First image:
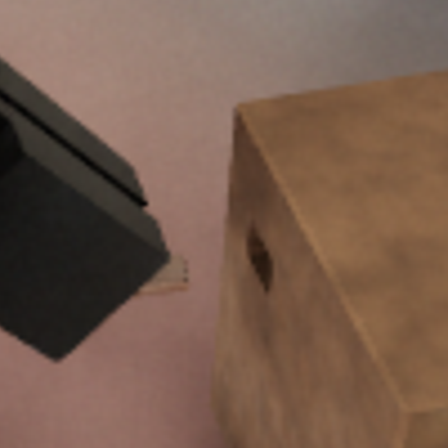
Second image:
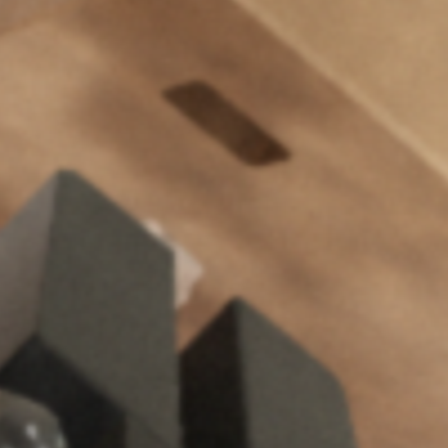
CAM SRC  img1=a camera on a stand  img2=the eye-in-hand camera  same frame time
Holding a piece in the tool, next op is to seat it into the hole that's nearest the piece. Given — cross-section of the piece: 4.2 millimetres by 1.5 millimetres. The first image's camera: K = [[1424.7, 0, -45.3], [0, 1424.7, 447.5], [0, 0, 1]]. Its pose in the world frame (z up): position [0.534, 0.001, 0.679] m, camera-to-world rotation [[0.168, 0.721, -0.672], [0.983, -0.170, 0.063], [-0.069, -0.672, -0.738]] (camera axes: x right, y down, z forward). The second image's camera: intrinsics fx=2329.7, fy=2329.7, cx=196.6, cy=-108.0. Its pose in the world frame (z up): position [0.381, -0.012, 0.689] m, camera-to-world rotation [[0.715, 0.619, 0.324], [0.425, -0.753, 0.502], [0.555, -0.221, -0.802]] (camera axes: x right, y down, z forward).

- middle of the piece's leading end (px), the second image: (172, 243)
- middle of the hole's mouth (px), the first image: (259, 258)
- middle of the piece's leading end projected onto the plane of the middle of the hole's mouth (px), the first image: (260, 258)
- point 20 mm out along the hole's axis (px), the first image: (61, 290)
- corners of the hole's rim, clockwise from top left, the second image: (155, 92), (201, 78), (297, 157), (250, 168)
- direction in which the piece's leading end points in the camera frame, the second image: [0.50, -0.70, 0.50]
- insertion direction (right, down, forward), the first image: [0.98, -0.17, 0.06]
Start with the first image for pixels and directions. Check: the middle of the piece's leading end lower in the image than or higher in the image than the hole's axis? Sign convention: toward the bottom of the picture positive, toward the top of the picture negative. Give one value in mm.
0
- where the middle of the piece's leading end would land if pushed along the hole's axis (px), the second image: (233, 128)
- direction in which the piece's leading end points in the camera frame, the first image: [0.99, -0.13, -0.02]
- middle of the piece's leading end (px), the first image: (186, 271)
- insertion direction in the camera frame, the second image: [0.42, -0.75, 0.50]
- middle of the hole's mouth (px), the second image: (226, 124)
